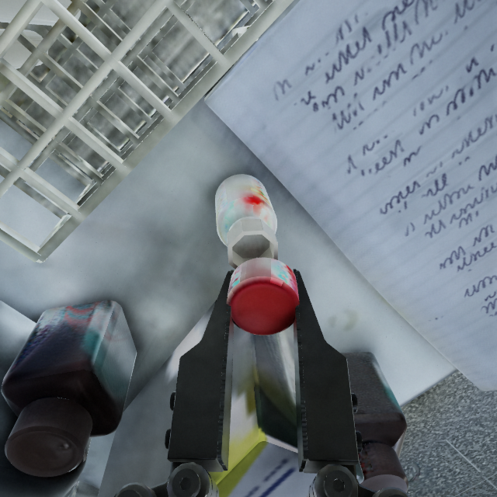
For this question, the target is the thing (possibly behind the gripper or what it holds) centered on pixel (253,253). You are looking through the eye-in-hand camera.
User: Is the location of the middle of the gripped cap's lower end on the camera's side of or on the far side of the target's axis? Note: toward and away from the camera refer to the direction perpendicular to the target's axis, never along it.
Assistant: Far side
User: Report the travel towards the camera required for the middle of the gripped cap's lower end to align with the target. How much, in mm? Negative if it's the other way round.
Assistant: 10.5
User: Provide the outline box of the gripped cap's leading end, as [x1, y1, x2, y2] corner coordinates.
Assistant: [229, 256, 297, 312]
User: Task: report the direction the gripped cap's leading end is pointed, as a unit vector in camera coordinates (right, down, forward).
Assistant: [0.05, -0.49, 0.87]
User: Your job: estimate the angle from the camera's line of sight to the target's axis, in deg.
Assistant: 28
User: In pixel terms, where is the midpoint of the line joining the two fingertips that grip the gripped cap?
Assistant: [263, 271]
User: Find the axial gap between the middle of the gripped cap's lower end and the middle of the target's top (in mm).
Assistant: 4.6
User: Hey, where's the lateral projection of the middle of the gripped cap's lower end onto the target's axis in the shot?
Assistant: [254, 259]
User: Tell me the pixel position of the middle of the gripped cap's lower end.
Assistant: [263, 285]
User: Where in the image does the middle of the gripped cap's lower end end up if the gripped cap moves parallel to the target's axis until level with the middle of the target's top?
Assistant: [262, 278]
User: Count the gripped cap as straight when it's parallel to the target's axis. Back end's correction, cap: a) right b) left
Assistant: a
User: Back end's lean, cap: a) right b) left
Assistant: b
